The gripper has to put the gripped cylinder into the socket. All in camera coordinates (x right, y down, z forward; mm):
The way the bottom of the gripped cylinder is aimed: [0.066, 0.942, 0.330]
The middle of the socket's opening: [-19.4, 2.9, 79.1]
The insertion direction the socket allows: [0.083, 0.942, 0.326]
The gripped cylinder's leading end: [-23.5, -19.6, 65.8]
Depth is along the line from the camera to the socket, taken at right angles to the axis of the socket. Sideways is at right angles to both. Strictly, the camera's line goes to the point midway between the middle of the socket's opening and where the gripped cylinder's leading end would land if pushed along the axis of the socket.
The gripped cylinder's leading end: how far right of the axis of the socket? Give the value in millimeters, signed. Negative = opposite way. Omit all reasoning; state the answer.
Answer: -3.5
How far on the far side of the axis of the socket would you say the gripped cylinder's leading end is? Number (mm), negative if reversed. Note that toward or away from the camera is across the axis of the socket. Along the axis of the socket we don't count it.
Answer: -4.4
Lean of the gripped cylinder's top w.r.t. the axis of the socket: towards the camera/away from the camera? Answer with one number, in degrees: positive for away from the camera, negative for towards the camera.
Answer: -1
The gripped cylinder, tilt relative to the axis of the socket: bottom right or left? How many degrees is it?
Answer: 1° left
